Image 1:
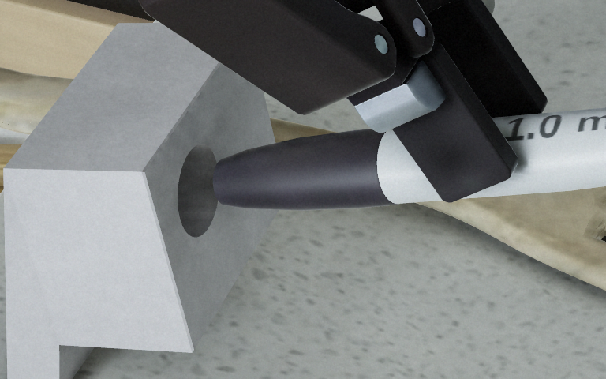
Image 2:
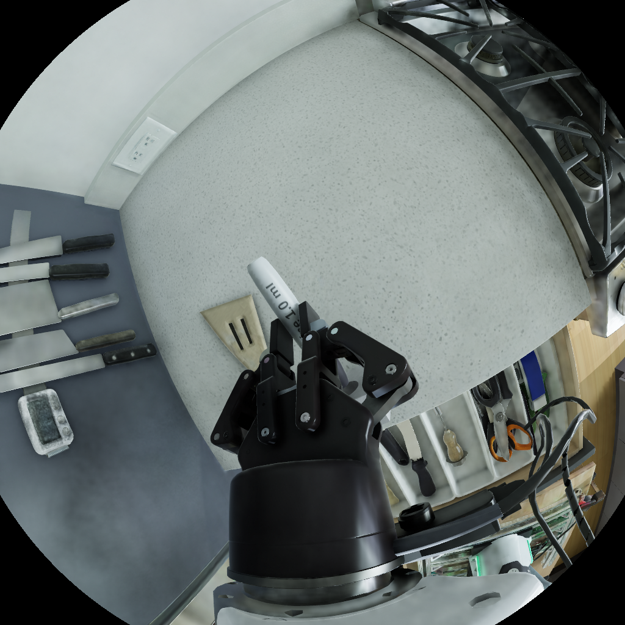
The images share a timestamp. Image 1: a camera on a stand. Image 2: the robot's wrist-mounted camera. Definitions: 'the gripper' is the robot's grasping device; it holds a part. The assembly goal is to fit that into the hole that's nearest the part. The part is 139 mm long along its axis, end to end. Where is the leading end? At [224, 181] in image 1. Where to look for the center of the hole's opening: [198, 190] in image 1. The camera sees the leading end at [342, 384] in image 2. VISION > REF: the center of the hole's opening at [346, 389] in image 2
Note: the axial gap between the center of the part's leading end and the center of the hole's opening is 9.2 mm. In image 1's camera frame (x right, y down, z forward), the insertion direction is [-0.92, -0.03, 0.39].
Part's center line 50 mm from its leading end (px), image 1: [390, 165]
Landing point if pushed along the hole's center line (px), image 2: [347, 391]
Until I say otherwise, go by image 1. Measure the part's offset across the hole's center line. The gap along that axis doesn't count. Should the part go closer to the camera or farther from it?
Farther
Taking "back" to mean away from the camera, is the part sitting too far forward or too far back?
too far forward
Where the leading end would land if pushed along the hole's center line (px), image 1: [193, 181]
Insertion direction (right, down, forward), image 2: [0.55, 0.82, 0.16]
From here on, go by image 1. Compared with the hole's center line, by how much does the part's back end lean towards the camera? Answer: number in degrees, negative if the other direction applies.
+6
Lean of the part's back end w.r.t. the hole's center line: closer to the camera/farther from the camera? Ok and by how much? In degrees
Closer, 6 deg
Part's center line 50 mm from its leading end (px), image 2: [314, 346]
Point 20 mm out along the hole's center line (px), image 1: [266, 192]
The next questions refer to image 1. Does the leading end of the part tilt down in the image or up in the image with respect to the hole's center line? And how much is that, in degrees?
Down, 6 deg
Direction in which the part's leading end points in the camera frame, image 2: [0.54, 0.78, 0.31]
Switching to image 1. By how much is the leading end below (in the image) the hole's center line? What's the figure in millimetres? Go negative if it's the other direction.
-2.5
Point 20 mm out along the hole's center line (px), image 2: [335, 374]
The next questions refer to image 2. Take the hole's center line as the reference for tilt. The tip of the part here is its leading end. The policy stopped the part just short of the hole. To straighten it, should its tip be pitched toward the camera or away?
Its tip should be pitched toward the camera.
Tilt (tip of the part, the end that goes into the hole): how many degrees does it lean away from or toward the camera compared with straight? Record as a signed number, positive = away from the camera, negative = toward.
9°
